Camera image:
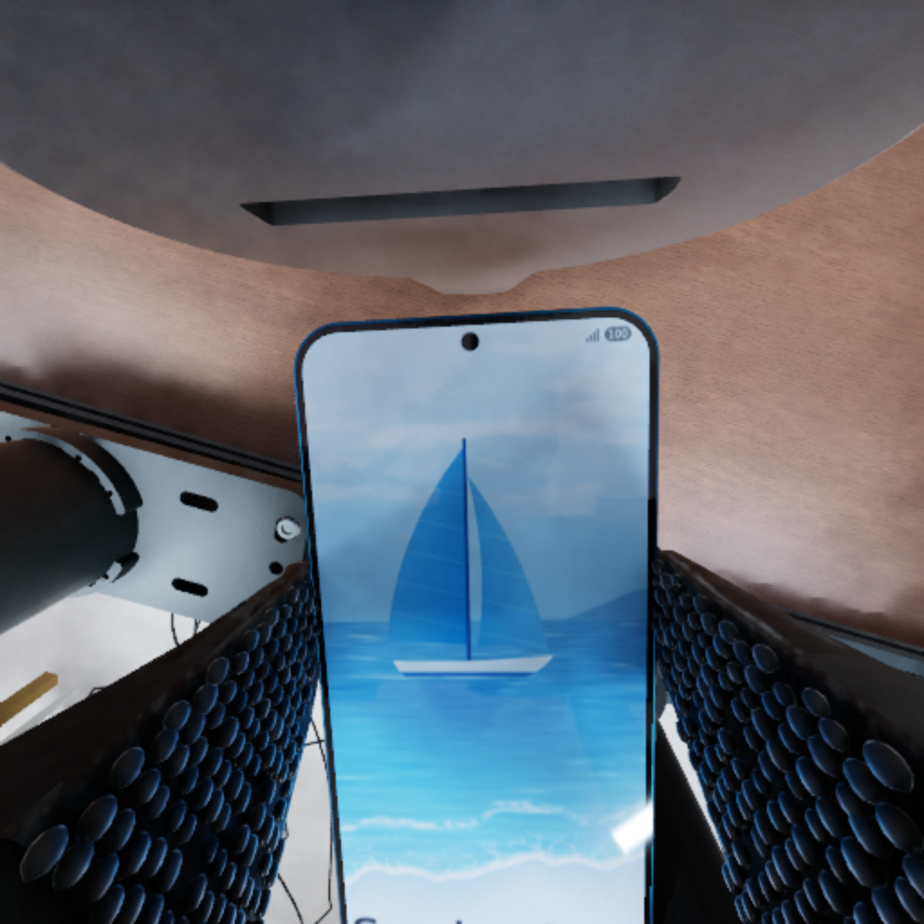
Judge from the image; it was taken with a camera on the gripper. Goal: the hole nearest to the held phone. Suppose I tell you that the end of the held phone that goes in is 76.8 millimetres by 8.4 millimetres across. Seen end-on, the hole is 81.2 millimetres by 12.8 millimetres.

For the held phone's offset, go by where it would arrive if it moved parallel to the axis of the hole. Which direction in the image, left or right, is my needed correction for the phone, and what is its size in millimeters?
Left, 3.2 mm
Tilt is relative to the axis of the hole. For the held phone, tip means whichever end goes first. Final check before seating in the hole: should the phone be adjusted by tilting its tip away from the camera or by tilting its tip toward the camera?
It should be adjusted by tilting its tip 7° toward the camera.
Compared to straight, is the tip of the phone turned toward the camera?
No
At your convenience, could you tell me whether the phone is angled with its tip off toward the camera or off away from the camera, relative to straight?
Away
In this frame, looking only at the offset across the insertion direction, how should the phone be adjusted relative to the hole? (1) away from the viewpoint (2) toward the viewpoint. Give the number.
2
